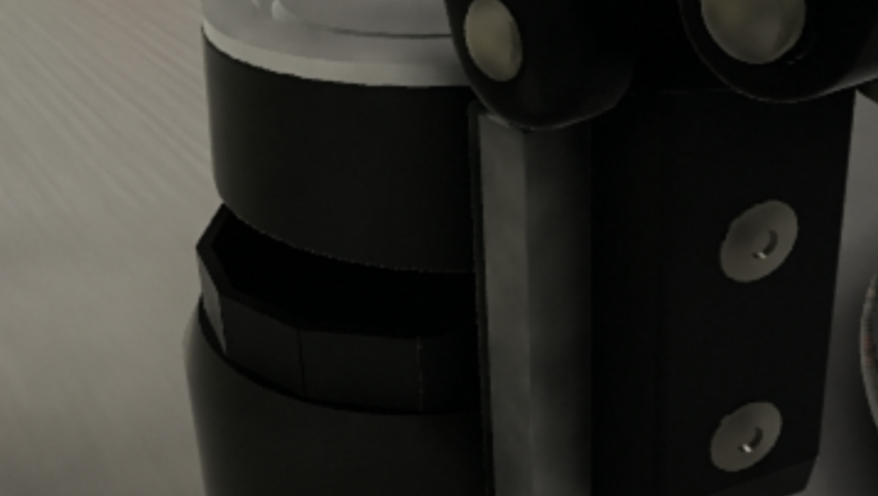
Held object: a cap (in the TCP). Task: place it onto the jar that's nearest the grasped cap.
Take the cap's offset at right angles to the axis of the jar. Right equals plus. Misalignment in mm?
5 mm
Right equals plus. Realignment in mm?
-5 mm
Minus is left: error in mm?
5 mm
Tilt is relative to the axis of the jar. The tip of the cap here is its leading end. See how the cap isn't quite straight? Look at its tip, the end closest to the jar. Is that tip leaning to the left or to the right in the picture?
Left
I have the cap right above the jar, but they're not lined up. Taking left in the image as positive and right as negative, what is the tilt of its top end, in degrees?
-3°
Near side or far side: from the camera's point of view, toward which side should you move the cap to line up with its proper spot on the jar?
Near side
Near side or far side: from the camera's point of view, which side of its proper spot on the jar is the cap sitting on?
Far side
